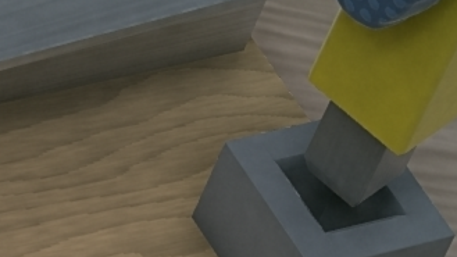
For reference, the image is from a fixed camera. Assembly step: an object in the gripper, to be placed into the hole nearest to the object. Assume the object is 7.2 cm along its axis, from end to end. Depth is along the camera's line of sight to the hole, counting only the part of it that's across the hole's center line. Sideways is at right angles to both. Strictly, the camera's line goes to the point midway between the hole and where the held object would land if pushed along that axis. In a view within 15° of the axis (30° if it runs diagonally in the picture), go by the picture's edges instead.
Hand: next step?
Twist the object 19° clockwise, as seen from its top. Then push it straight in.

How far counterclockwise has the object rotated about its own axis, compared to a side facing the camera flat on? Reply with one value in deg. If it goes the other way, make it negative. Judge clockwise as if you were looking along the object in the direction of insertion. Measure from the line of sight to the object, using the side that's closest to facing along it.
-20
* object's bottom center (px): (347, 176)
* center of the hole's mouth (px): (340, 187)
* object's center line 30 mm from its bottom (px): (411, 45)
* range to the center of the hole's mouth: 80.4 cm
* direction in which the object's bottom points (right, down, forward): [-0.28, 0.64, 0.71]
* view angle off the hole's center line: 47°
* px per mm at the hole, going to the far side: 4.3

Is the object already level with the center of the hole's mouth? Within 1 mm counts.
no
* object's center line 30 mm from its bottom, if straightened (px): (410, 45)
